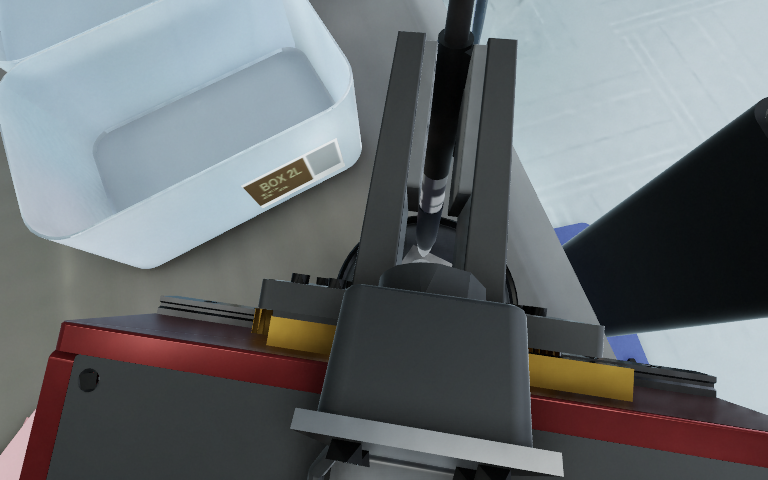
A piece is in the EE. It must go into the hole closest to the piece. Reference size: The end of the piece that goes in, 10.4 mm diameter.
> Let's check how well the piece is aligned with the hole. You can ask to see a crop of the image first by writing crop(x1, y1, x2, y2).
crop(370, 190, 480, 300)
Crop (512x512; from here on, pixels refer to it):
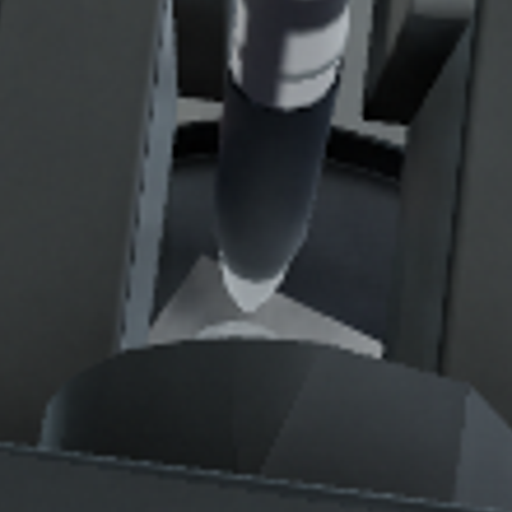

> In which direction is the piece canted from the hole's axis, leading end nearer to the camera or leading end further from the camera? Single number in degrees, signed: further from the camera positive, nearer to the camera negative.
7

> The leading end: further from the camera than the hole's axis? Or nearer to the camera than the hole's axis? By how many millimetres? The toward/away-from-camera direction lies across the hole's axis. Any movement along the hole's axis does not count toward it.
6 mm further

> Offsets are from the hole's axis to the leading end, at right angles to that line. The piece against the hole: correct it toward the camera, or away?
toward the camera

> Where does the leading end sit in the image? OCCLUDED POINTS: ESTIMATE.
[247, 302]

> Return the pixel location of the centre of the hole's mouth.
[239, 377]

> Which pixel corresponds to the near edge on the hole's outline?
[231, 434]

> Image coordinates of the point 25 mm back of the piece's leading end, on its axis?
[262, 202]

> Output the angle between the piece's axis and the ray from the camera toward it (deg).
26

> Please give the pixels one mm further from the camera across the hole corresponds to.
7.1

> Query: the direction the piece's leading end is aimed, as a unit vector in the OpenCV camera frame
[0.03, 0.46, 0.89]

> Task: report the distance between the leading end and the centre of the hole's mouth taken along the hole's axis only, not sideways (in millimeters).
8

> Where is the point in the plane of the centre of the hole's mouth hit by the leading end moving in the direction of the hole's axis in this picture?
[243, 335]
